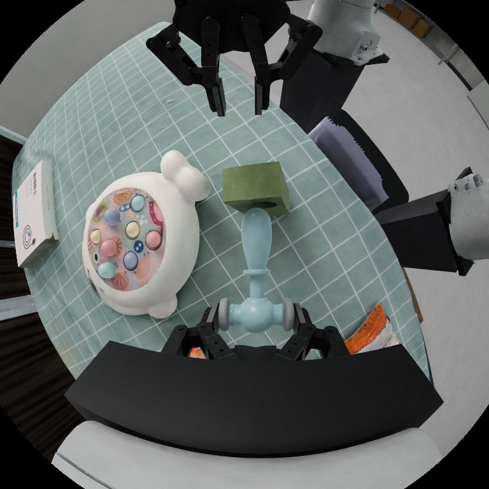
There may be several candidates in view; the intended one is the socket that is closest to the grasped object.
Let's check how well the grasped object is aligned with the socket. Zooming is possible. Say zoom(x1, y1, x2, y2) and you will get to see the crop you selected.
zoom(170, 190, 300, 320)
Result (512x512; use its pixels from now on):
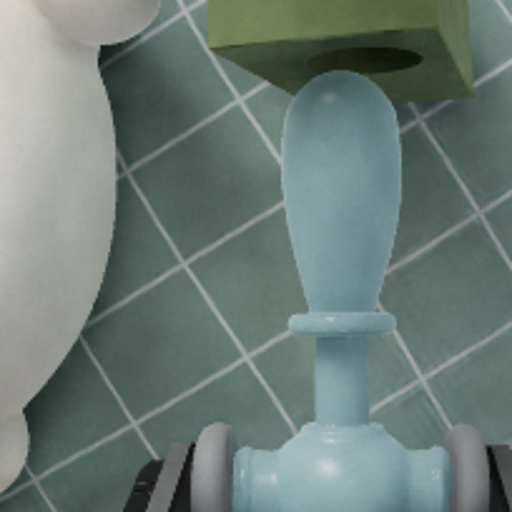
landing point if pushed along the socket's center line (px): (339, 68)
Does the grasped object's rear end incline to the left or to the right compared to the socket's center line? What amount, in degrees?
left, 1°
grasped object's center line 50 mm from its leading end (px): (340, 260)
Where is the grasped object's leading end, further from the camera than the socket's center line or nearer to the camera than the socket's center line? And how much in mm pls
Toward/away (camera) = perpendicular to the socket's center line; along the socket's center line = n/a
Hard to tell from this view: somewhere between 3 mm nearer and 9 mm further. I'd look again from closer, or from another side.
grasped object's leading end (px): (339, 73)
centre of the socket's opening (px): (363, 61)
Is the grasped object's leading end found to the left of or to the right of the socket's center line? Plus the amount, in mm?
left, 6 mm
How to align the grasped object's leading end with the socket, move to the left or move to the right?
right
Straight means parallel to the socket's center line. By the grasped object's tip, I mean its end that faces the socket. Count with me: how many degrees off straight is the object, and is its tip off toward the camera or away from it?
7 degrees, away from the camera.
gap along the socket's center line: 1 mm
